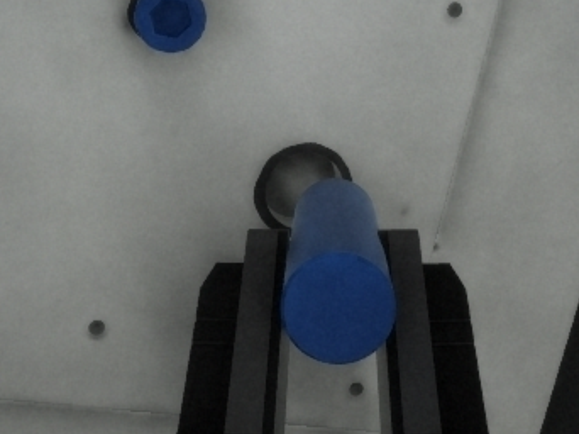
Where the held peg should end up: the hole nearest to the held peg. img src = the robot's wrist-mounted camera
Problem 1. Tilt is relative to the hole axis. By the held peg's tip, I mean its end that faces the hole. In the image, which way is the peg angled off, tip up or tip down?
Tip down

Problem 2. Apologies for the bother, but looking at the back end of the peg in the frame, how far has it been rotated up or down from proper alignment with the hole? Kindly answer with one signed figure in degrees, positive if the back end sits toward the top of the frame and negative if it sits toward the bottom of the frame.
+5°

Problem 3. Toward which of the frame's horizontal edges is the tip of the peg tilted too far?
Toward the bottom edge

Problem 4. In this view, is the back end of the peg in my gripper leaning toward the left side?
Yes

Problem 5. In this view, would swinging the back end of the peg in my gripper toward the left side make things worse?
Yes

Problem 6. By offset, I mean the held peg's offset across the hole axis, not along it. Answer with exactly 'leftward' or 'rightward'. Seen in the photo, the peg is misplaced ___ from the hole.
rightward

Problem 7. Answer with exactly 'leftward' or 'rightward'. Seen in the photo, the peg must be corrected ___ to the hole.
leftward
